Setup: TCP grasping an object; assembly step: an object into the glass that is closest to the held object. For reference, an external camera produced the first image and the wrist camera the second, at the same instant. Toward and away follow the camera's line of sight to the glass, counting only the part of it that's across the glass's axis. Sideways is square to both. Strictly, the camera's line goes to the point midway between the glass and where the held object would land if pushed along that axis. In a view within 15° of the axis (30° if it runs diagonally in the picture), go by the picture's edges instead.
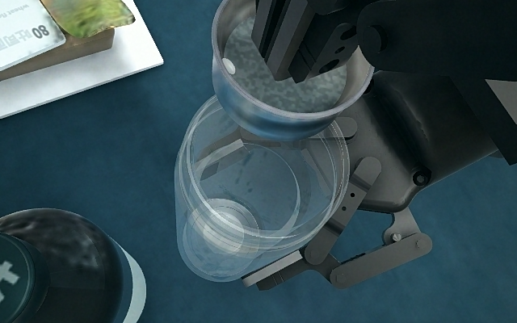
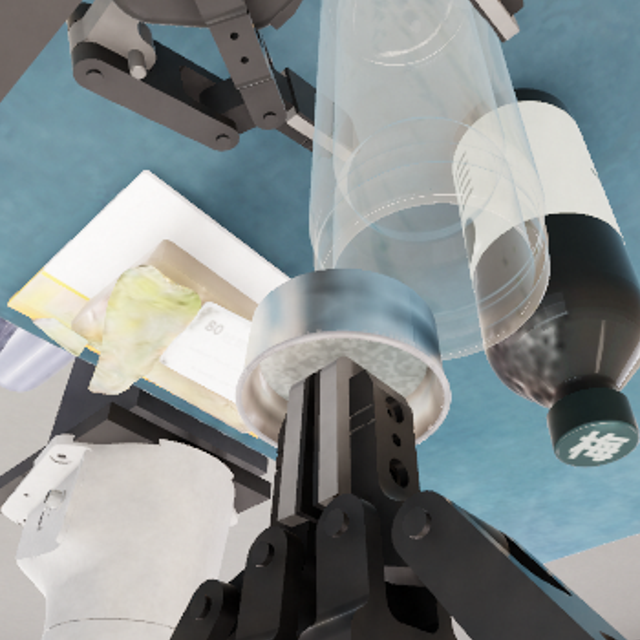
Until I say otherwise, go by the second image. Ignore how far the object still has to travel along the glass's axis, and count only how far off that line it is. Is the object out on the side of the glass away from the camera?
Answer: Yes
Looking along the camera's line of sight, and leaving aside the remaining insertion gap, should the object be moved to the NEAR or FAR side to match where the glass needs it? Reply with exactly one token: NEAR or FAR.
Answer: NEAR
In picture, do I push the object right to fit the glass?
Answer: Yes
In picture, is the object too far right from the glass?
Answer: No
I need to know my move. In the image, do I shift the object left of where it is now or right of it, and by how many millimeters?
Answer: Right of it, 23.9 mm
